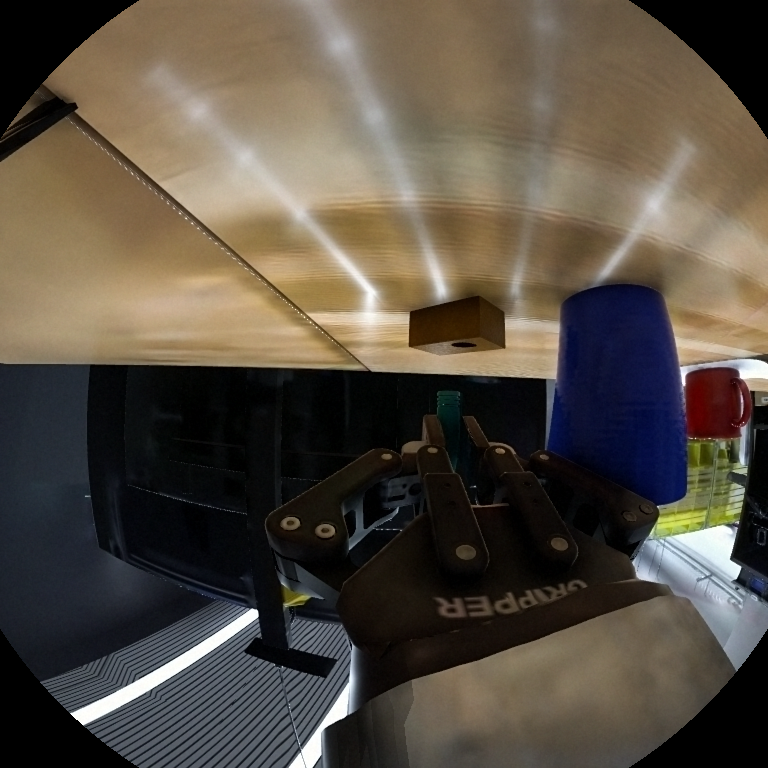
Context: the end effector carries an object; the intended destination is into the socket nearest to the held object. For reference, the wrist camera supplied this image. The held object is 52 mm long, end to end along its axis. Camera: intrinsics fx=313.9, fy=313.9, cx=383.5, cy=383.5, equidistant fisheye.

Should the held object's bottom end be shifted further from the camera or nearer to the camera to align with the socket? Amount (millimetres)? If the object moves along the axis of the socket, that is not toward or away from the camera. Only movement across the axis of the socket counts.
Hard to tell from this view: somewhere between 6.0 mm nearer and 5.0 mm further. A closer look or another angle would help.
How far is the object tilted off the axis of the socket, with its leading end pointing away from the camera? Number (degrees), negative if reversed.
3
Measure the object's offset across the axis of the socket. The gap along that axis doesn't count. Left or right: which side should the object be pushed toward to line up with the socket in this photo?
right
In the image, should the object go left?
No
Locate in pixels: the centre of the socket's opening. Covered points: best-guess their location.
(464, 345)
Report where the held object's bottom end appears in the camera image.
(449, 391)
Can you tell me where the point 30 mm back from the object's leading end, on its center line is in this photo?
(447, 447)
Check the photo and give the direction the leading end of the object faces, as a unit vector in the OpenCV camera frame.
[0.05, -0.99, 0.15]
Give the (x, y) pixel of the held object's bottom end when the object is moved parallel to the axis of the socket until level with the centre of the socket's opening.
(450, 345)
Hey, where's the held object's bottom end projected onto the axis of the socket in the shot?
(463, 392)
